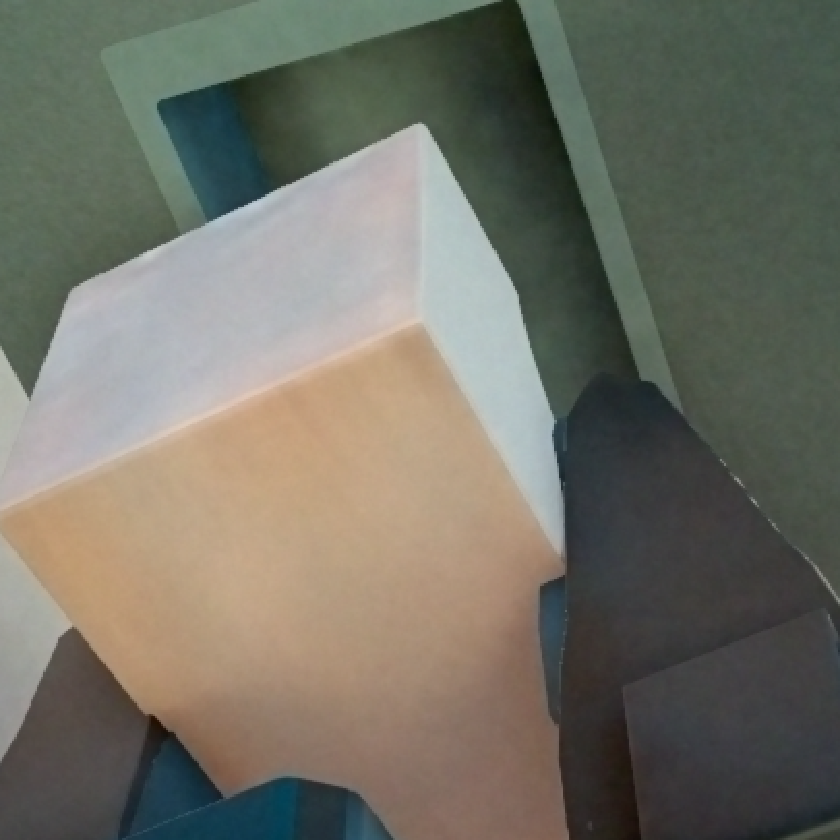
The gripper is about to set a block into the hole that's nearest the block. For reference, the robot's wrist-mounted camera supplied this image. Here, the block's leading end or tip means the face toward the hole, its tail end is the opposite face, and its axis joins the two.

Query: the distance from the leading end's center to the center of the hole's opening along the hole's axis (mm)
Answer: 16
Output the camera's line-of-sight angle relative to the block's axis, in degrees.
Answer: 35
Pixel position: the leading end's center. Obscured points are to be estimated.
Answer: (435, 514)
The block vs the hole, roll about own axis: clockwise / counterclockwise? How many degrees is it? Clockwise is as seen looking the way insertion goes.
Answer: 8° counterclockwise
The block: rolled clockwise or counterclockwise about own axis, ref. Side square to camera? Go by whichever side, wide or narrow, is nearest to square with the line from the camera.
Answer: counterclockwise
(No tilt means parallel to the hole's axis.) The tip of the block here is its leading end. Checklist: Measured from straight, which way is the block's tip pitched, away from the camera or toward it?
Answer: The tip is pitched 2° away from the camera.
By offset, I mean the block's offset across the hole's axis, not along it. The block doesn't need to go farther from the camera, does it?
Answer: No, it doesn't.
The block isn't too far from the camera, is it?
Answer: Yes, it is.
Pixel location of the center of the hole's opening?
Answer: (457, 380)
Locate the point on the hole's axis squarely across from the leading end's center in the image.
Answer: (437, 485)
